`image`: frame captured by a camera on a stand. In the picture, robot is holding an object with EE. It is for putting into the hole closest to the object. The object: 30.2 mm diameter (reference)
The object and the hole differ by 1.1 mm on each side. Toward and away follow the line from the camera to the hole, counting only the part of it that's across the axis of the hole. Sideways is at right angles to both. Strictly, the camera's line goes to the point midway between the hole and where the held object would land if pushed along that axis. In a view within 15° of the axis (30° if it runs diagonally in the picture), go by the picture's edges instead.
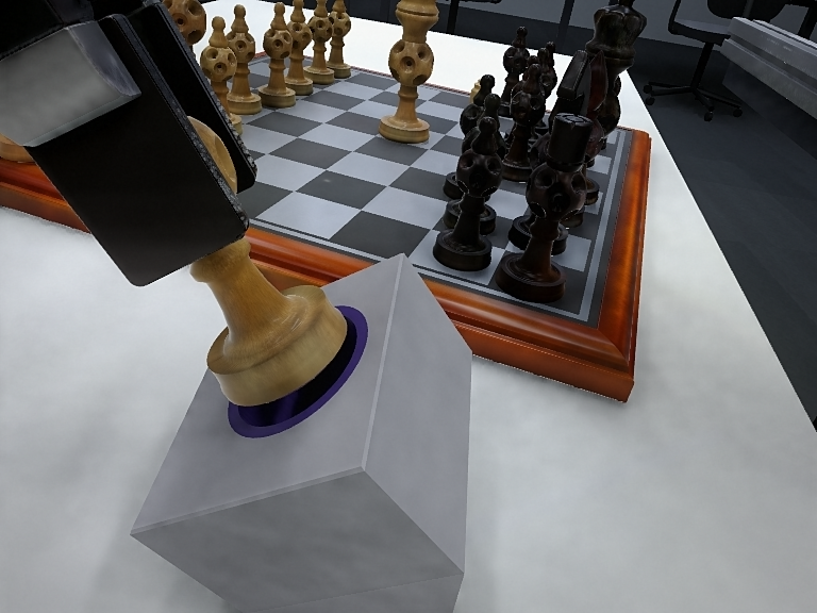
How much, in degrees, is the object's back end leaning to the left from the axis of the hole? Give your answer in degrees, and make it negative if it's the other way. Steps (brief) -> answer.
Leading end at (287, 358)
20 mm back along its center line: (238, 287)
If it were straight, that would be at (228, 294)
The difference has a component of 12.1 px to the right
At about 5.0 px/mm, that's 12.1 / 5.0 = 2.4 mm
Its back end leans asin(2.4 / 20) = 7° that way, so its leading end points to the left
Answer: -7
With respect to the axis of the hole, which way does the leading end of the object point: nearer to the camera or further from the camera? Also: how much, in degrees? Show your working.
Leading end at (287, 358)
20 mm back along its center line: (238, 287)
If it were straight, that would be at (228, 294)
The difference has a component of 0.5 px further from the camera
At about 1.77 px/mm, that's 0.5 / 1.77 = 0.3 mm
Its back end leans asin(0.3 / 20) = 1° that way, so its leading end points nearer to the camera
Answer: 1° nearer
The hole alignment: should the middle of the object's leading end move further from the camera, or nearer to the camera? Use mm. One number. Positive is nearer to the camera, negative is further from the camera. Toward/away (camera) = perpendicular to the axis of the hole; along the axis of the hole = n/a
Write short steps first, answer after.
Leading end at (287, 358), hole at (296, 367)
Gap along the axis ≈ 4.2 mm
Pushed straight in, it lands at (299, 370)
Its miss has a component of 4.6 px nearer to the camera
Scale that way ≈ 2.19 px/mm
Offset = 4.6 / 2.19 = 2.1 mm
Answer: -2.1
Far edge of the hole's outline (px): (274, 343)
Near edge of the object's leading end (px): (311, 384)
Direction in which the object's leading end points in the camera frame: [0.42, 0.77, 0.48]
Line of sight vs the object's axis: 63°
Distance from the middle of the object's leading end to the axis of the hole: 2.1 mm
